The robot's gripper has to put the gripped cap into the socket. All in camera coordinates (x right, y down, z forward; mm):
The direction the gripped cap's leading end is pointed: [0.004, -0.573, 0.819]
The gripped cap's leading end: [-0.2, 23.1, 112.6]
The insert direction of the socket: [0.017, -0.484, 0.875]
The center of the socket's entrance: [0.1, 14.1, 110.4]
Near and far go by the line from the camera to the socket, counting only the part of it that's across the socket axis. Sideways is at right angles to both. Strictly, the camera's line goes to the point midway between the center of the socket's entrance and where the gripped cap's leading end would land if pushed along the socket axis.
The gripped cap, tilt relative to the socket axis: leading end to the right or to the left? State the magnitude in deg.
Left, 1°
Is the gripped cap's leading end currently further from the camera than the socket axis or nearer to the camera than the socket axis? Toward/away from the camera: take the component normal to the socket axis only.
Further
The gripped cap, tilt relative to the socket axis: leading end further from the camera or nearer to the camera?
Nearer
